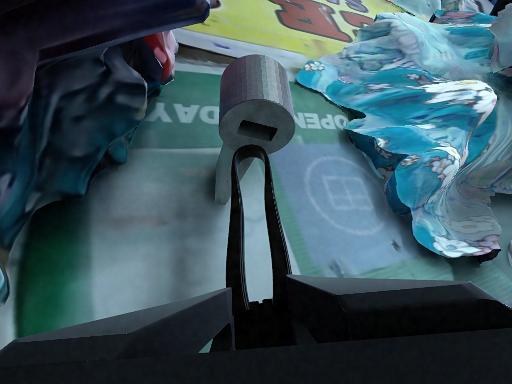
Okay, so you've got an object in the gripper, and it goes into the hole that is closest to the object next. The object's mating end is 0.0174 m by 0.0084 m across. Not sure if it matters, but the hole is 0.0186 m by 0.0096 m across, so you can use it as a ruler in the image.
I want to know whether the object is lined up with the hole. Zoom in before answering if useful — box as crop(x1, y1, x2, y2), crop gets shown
crop(160, 100, 350, 290)
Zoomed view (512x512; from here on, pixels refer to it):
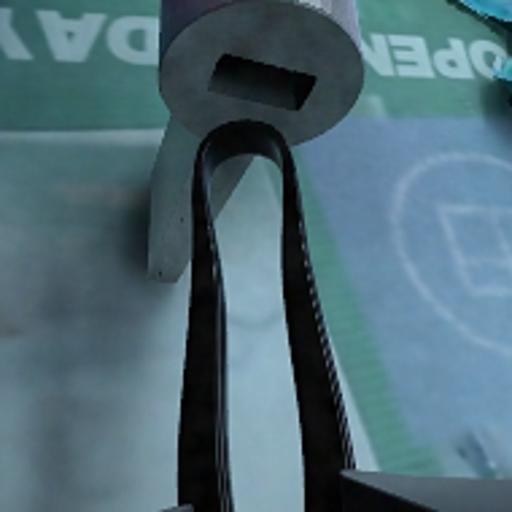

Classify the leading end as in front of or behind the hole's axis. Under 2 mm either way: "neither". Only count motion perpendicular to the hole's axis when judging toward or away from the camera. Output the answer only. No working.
neither

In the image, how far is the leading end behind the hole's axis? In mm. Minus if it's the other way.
1.2

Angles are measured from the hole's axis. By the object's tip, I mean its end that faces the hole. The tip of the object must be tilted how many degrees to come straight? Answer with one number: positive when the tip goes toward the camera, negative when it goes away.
-2.5°

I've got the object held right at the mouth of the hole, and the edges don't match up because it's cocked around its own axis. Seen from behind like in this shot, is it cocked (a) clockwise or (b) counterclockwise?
b

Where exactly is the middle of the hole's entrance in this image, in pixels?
(261, 83)

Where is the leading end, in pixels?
(241, 133)

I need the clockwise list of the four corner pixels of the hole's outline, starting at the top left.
(221, 52), (319, 76), (299, 112), (205, 90)

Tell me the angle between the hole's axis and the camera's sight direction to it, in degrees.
44.4 degrees

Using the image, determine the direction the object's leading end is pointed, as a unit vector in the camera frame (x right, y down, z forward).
[-0.07, -0.85, 0.53]

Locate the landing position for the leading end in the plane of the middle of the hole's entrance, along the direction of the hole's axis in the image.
(240, 89)

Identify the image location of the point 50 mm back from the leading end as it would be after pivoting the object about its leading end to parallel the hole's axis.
(252, 398)
